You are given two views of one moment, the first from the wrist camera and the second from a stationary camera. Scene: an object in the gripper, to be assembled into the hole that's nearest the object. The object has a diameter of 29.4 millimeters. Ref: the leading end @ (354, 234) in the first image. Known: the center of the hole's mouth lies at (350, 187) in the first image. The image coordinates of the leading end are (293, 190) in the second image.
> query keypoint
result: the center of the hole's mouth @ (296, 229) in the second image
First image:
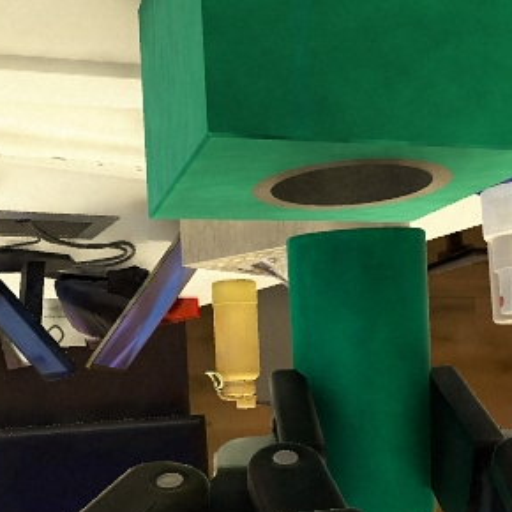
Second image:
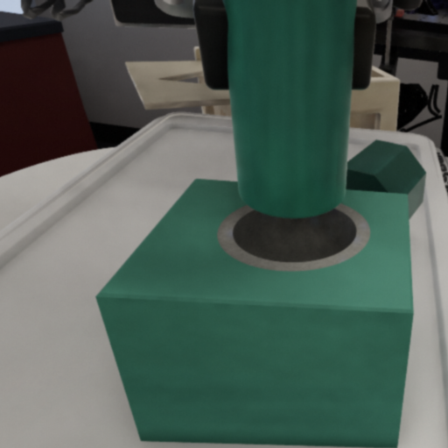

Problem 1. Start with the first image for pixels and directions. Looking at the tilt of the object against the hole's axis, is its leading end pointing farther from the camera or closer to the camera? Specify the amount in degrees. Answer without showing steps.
Closer, 6°

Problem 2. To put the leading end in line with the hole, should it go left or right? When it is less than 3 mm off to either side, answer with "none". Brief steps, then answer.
Leading end at (354, 234), hole at (350, 187)
Gap along the axis ≈ 10.8 mm
Pushed straight in, it lands at (352, 183)
Its miss has a component of 1.6 px right
Scale that way ≈ 4.72 px/mm
Offset = 1.6 / 4.72 = 0.3 mm
So: none

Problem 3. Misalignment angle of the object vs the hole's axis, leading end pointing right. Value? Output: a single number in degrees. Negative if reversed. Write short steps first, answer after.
Leading end at (354, 234)
50 mm back along its center line: (365, 466)
If it were straight, that would be at (366, 470)
The difference has a component of 1.1 px left
At about 4.7 px/mm, that's 1.1 / 4.7 = 0.2 mm
Its rear end leans asin(0.2 / 50) = 0° that way
So: 0

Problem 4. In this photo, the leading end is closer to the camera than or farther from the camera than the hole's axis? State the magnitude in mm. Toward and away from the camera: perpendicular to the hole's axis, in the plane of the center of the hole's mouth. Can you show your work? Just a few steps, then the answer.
The first image: leading end at (354, 234), hole at (350, 187)
The second image: leading end at (293, 190), hole at (296, 229)
Let g be the gap along the axis, d the offset away from the first image's camera, and s the offset to the right in the first image
s ≈ 0.3 mm
In the first image it looks 9.7 mm out along the axis: 0.97 g + 0.24 d = 9.7
In the second image it looks 10.9 mm out along the axis: 0.87 g - 0.48 d + 0.12 s = 10.9
Solving: g = 10.8 mm, d = -3.1 mm
So: Closer, 3.1 mm

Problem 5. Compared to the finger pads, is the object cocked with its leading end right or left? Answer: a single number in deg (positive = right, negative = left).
-2
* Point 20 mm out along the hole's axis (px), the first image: (355, 279)
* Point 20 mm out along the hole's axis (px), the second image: (293, 164)
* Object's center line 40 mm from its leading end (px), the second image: (290, 42)
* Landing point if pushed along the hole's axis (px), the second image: (294, 223)
